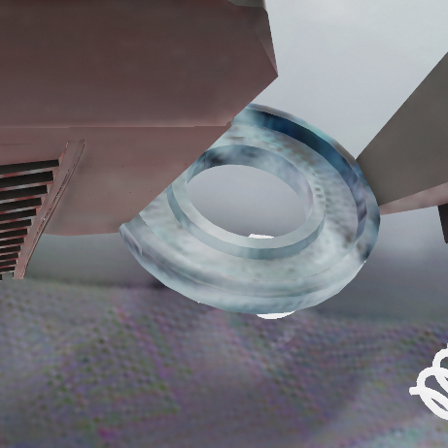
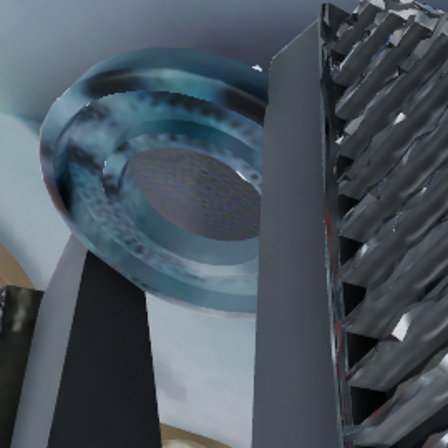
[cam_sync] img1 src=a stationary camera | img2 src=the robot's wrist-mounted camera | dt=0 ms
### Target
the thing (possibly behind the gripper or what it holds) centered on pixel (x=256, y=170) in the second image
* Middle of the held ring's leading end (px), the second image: [204, 186]
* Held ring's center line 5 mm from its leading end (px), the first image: [250, 188]
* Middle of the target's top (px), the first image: [259, 252]
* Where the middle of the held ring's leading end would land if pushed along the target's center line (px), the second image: [227, 151]
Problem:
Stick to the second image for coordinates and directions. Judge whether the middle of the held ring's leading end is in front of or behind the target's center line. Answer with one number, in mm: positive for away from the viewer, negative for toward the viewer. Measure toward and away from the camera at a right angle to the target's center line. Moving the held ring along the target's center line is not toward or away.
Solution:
0
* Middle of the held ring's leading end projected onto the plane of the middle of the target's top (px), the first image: [245, 234]
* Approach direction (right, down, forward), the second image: [0.47, -0.71, 0.53]
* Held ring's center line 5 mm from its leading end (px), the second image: [192, 210]
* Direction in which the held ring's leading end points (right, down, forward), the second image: [0.34, -0.66, 0.67]
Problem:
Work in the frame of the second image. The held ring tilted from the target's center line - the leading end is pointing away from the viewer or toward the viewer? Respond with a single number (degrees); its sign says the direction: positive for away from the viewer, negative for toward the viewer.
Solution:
+10
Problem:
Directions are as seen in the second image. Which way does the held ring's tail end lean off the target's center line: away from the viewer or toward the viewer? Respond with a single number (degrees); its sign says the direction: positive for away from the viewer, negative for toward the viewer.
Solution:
-10
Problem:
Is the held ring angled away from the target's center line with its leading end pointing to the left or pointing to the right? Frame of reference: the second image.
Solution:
Left
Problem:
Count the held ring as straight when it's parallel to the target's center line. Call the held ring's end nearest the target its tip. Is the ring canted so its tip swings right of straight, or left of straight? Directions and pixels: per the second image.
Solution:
Left
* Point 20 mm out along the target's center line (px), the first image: [261, 174]
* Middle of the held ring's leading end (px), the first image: [245, 208]
